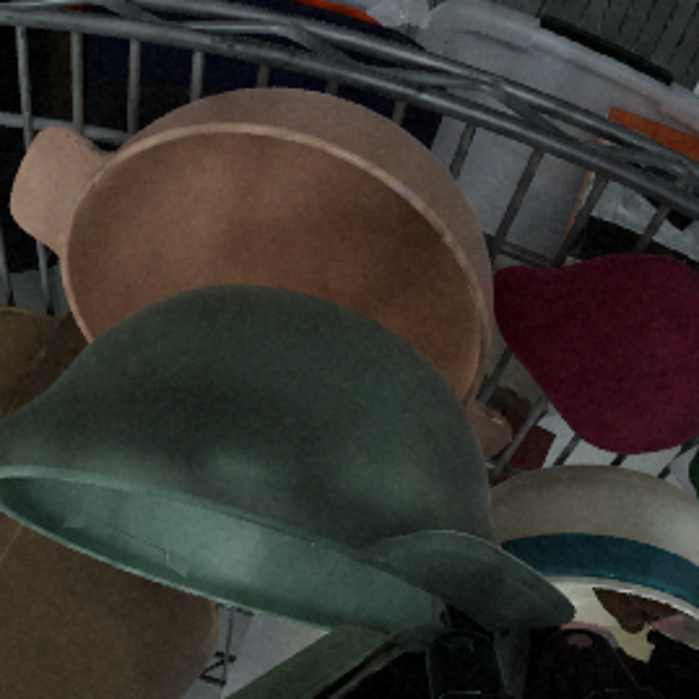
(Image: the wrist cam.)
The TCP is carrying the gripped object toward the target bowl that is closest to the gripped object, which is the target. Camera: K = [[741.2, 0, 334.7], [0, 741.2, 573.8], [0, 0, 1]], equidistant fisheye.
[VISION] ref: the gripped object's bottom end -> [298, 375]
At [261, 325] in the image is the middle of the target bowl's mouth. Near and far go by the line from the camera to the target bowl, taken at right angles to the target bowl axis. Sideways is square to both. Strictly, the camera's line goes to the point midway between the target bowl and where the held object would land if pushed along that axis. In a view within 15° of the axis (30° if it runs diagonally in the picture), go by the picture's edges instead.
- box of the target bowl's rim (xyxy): [67, 134, 478, 462]
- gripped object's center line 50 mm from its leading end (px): [235, 573]
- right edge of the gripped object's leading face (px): [447, 431]
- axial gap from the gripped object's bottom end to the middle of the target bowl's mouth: 20.1 mm
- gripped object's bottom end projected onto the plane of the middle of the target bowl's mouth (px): [321, 321]

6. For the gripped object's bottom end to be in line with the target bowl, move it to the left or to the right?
left

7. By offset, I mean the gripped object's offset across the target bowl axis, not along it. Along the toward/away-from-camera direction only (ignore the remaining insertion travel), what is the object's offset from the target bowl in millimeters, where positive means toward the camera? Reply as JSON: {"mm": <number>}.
{"mm": 10.2}

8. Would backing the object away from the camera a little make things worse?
No

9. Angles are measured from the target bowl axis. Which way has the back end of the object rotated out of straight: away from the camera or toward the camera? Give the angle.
Away from the camera, 17°
